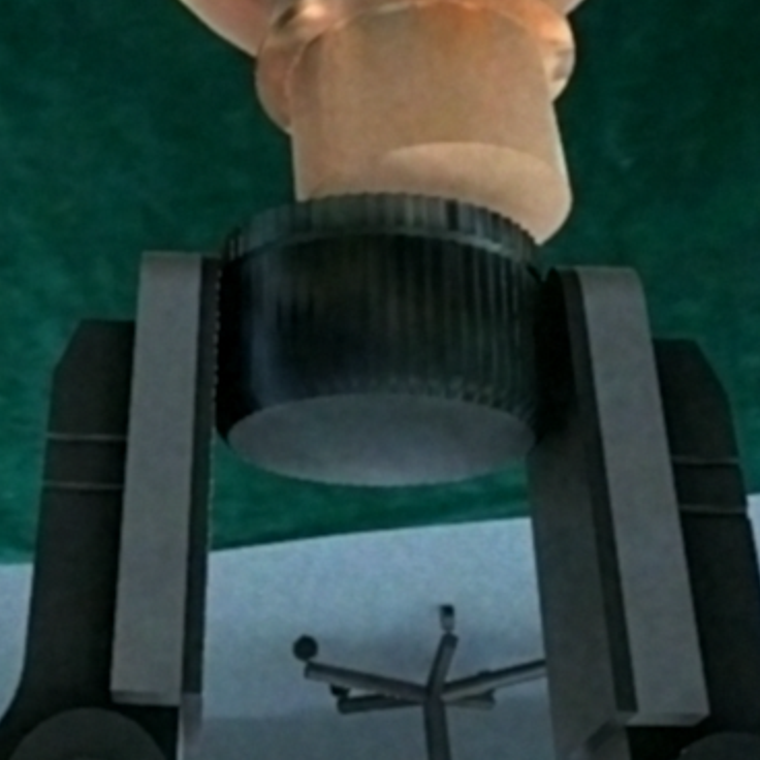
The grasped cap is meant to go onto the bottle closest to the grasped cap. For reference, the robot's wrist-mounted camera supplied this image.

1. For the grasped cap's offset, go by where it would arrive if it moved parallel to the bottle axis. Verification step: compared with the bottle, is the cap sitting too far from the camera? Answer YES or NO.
YES
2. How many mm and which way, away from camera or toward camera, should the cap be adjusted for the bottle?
2.9 mm toward the camera.
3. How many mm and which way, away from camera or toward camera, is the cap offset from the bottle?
2.9 mm away from the camera.
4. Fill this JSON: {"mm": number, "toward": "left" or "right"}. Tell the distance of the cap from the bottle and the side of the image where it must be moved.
{"mm": 5.8, "toward": "right"}
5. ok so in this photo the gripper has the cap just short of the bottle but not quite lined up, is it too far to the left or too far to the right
too far to the left
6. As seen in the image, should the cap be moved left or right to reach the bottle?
Right
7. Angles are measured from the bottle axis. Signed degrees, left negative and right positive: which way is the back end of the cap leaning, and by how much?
-4°
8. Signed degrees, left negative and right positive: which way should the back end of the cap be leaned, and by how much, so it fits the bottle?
+4°
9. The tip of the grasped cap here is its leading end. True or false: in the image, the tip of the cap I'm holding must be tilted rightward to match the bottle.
False
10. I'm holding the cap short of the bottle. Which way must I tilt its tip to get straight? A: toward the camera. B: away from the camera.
B
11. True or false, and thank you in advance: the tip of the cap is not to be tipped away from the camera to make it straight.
False
